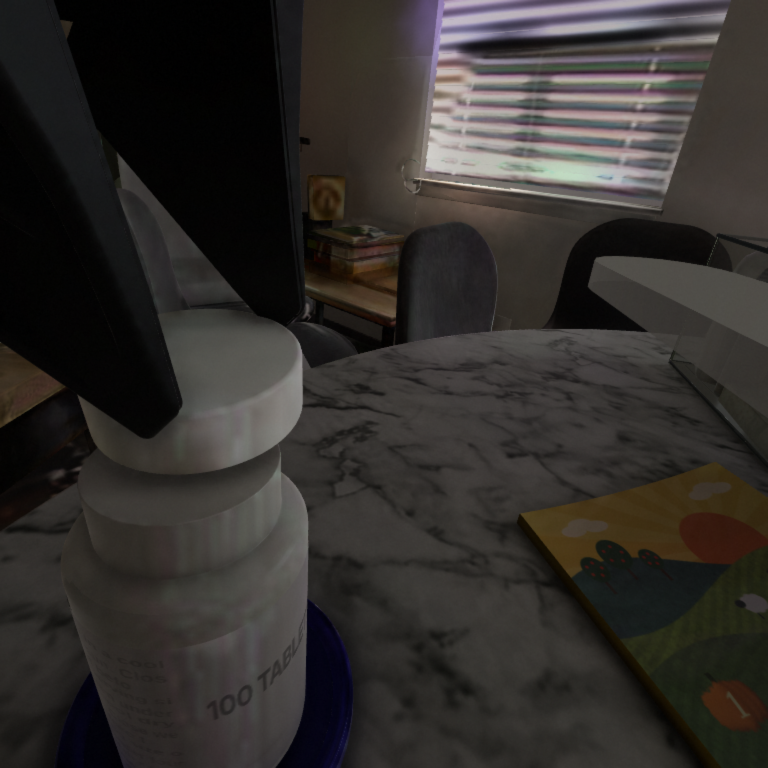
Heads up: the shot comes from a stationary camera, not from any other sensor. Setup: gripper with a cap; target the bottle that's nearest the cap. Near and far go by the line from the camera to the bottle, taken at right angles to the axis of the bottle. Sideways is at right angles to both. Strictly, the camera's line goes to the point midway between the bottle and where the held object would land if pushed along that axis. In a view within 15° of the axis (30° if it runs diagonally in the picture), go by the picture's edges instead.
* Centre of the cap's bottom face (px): (203, 406)
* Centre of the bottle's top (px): (185, 458)
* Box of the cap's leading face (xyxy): [91, 356, 302, 476]
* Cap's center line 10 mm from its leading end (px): (196, 370)
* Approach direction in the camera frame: [-0.08, 0.89, 0.45]
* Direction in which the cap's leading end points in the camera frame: [-0.07, 0.82, 0.56]
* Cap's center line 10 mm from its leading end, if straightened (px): (199, 368)
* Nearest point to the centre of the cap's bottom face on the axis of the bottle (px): (182, 437)
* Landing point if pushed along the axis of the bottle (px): (205, 425)
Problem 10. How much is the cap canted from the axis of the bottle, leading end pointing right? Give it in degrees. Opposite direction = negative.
3.5
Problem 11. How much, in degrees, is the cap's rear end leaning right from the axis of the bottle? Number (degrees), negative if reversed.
-3.5
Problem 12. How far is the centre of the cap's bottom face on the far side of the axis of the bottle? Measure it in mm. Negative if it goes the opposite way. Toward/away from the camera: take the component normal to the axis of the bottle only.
13
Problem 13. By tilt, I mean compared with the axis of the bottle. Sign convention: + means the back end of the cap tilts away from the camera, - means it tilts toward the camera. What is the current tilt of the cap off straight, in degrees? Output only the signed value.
-6.2
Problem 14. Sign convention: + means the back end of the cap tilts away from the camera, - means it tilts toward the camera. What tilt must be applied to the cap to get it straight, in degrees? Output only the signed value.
+6.2
